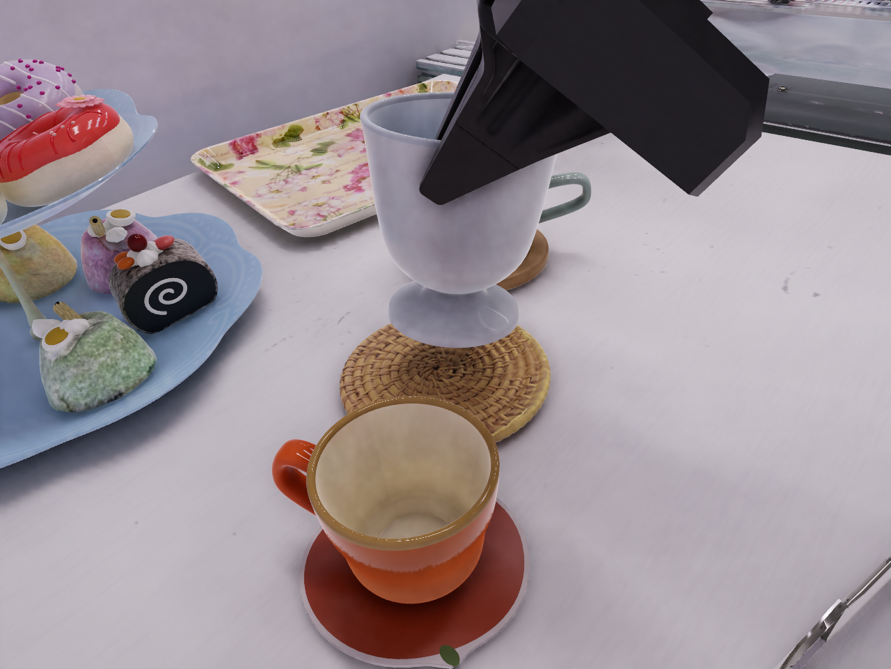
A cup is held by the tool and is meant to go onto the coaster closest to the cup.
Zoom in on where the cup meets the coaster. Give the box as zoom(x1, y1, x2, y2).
zoom(240, 160, 620, 540)
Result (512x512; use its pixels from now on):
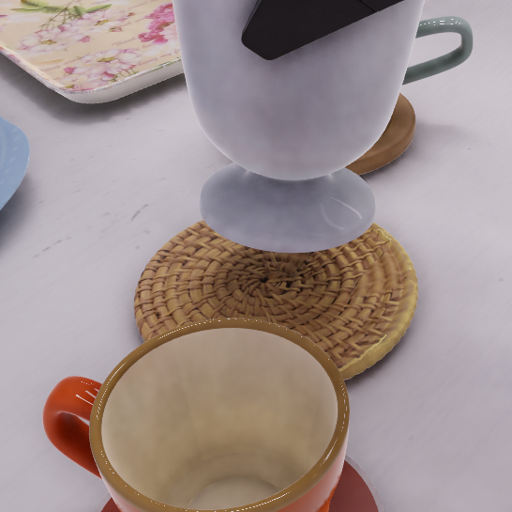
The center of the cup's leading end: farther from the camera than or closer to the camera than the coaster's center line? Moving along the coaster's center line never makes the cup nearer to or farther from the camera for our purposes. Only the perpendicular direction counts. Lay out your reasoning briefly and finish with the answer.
Leading end at (287, 203), coaster at (275, 280)
Gap along the axis ≈ 31.4 mm
Pushed straight on, it lands at (292, 269)
Its miss has a component of 9.8 px farther from the camera
Scale that way ≈ 1.65 px/mm
Offset = 9.8 / 1.65 = 5.9 mm
So: farther
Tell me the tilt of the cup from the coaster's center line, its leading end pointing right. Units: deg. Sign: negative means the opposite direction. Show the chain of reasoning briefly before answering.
Leading end at (287, 203)
50 mm back along its center line: (293, 75)
If it were straight, that would be at (278, 81)
The difference has a component of 15.9 px right
At about 2.97 px/mm, that's 15.9 / 2.97 = 5.4 mm
Its tail end leans asin(5.4 / 50) = 6° that way, so its leading end points left
So: -6
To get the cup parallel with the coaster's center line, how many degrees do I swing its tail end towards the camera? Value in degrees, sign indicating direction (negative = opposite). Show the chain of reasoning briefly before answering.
If it were straight, the cup would be seen about 55° from end-on
It's seen about 60° from end-on
Its tail end leans 60 - 55 = 5° farther from the camera, so its leading end points closer to the camera
So: 5
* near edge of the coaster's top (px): (282, 385)
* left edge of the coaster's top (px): (134, 292)
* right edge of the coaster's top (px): (415, 268)
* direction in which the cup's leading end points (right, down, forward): [-0.03, 0.84, 0.54]
